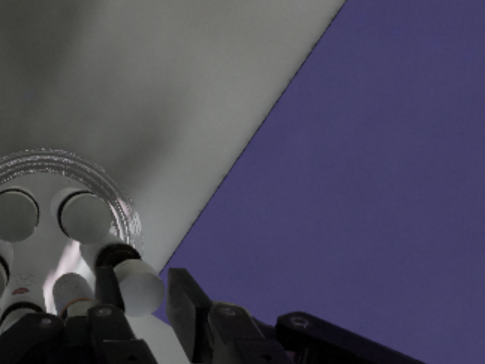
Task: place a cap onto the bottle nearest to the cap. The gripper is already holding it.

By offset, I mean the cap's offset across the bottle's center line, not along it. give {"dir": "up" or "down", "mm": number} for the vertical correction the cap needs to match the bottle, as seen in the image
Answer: {"dir": "up", "mm": 1.4}
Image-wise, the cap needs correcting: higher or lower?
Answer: Higher
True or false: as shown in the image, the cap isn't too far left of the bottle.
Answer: True
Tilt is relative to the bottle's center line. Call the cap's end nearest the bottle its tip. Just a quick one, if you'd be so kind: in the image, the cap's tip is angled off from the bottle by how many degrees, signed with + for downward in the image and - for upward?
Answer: -13°
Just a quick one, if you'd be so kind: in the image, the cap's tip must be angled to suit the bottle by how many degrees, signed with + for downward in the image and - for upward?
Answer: +13°
